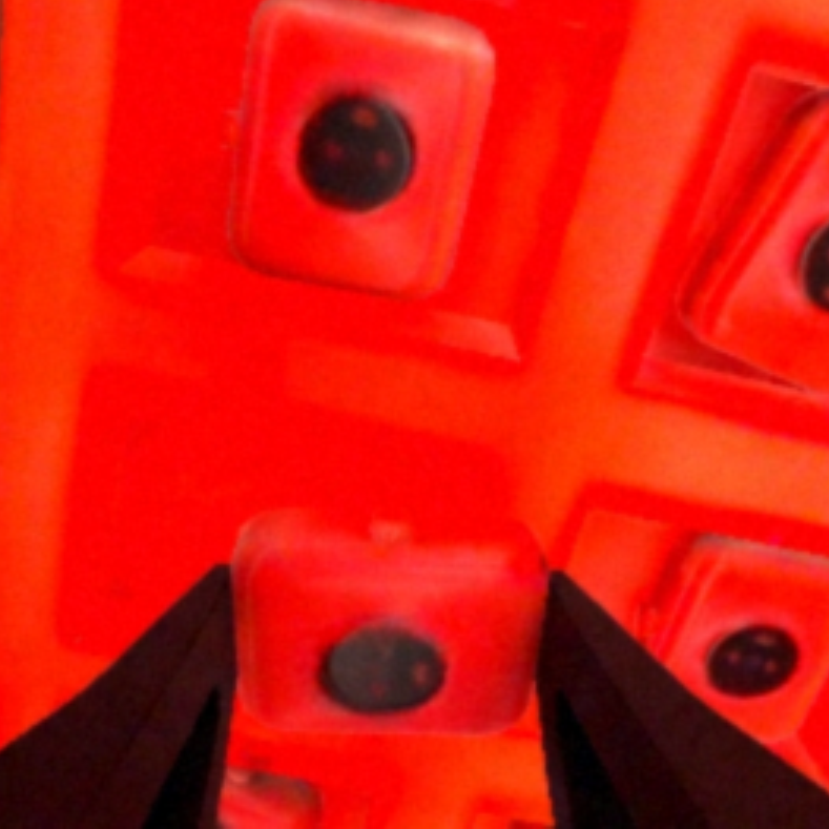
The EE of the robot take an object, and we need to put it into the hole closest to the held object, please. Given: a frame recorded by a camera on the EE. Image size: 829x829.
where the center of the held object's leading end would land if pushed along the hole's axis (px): x=391, y=527
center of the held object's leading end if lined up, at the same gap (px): x=250, y=648
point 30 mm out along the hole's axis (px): x=233, y=714

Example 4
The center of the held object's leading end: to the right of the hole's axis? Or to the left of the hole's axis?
right

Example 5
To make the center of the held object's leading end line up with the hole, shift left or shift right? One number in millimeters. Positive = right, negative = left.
-18.3

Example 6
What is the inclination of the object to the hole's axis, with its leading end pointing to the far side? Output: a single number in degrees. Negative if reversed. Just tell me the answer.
-4

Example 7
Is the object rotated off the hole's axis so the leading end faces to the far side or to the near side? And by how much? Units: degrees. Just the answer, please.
near side, 4 deg

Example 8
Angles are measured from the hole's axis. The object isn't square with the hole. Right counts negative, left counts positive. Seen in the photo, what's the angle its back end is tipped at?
-2°

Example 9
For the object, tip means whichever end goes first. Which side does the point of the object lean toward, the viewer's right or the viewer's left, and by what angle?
The viewer's left, 2°
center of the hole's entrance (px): x=271, y=568

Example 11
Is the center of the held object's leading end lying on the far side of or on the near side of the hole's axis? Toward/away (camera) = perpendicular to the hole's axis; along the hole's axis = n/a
near side

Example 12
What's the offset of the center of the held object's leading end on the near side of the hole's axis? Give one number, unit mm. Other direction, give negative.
11.3
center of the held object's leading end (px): x=387, y=604
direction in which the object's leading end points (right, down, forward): [0.00, -0.42, 0.91]
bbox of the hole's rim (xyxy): [75, 402, 488, 710]
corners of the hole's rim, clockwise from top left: x=101, y=402, x=488, y=484, x=418, y=710, x=75, y=644

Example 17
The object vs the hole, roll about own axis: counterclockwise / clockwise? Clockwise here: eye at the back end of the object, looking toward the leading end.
counterclockwise

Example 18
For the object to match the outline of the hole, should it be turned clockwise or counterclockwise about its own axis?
clockwise
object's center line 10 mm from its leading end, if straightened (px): x=385, y=657
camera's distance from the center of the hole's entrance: 13.9 cm
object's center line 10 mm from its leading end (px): x=387, y=661
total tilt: 5 deg
